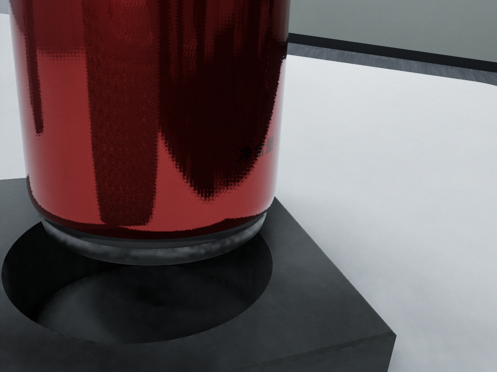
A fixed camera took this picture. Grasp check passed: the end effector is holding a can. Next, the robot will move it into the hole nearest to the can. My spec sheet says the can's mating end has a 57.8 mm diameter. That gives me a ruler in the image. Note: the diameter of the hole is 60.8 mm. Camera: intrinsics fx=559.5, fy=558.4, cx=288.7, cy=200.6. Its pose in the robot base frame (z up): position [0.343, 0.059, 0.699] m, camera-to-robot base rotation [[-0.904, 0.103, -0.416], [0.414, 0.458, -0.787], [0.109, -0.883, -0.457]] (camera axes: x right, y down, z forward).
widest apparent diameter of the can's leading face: 221 px
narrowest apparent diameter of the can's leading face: 90 px
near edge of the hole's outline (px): (143, 343)
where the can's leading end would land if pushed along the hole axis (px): (158, 232)
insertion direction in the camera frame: [-0.11, 0.88, 0.46]

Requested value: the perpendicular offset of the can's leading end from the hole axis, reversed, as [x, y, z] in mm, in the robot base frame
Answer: [5.3, 9.4, 0.0]
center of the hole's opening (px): (144, 255)

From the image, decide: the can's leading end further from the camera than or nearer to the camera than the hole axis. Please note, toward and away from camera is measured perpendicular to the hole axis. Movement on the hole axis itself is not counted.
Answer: further

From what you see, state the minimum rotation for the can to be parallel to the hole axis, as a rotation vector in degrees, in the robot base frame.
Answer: [-5, 1, 0]
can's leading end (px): (158, 215)

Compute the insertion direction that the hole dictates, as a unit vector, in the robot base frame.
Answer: [0.00, 0.00, -1.00]
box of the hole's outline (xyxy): [1, 195, 271, 343]

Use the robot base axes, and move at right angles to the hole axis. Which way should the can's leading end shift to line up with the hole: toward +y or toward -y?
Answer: +y
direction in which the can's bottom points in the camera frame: [-0.08, 0.92, 0.38]
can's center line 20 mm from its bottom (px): (157, 138)

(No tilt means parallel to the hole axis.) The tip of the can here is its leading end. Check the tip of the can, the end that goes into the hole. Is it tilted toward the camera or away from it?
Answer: Toward the camera

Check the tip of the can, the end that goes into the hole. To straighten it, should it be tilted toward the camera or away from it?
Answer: Away from it
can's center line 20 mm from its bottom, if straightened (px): (158, 140)
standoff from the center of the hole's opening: 5 mm

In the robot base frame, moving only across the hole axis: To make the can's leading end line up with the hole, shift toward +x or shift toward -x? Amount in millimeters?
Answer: 5 mm +x
